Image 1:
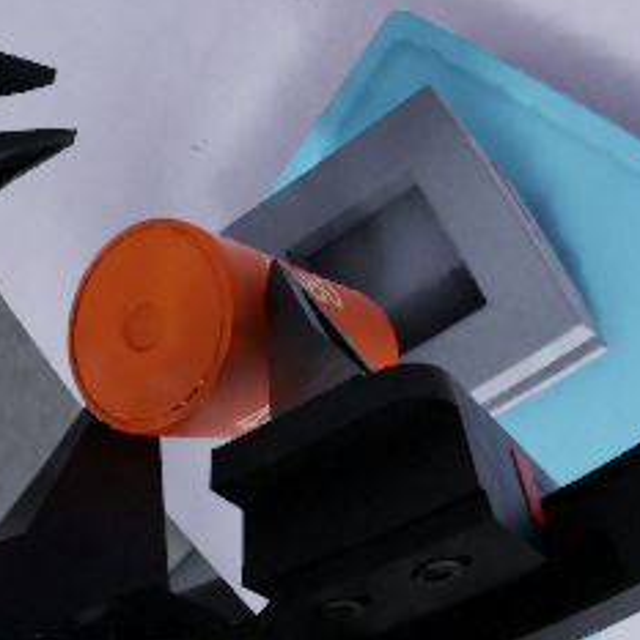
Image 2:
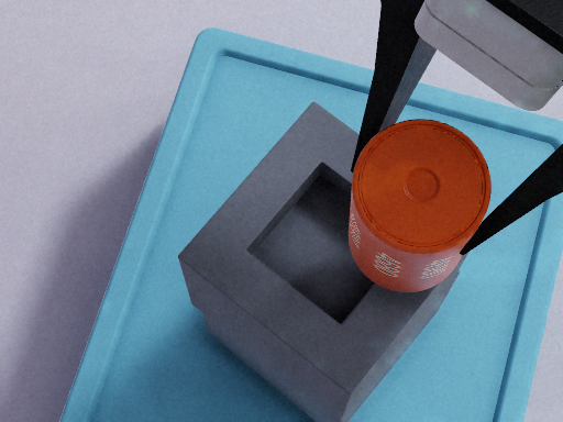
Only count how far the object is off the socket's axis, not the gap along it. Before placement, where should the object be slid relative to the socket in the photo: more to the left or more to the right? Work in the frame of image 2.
It should be slid more to the left.
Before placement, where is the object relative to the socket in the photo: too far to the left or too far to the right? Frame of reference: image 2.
It's too far to the right.
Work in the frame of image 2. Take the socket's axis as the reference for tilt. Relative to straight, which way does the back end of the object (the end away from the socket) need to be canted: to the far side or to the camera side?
Far side
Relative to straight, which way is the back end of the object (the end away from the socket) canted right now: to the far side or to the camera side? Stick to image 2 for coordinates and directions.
Camera side
